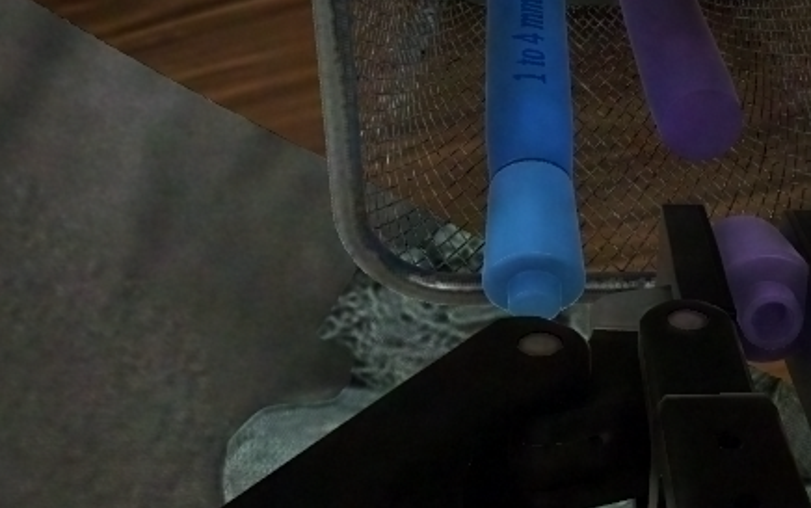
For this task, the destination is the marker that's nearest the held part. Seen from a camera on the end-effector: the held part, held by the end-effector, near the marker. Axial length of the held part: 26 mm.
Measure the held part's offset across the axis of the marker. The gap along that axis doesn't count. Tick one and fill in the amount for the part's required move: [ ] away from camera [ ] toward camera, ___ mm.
Toward camera, 9.2 mm
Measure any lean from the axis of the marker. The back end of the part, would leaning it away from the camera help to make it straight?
Yes
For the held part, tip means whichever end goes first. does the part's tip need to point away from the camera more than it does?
no
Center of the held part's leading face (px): [739, 258]
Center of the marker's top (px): [702, 126]
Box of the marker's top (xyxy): [660, 88, 744, 161]
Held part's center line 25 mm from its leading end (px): [769, 320]
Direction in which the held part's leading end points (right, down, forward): [-0.01, -0.30, 0.95]
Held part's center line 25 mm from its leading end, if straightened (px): [772, 362]
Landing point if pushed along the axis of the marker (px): [711, 165]
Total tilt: 17 degrees
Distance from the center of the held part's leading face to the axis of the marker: 9.2 mm
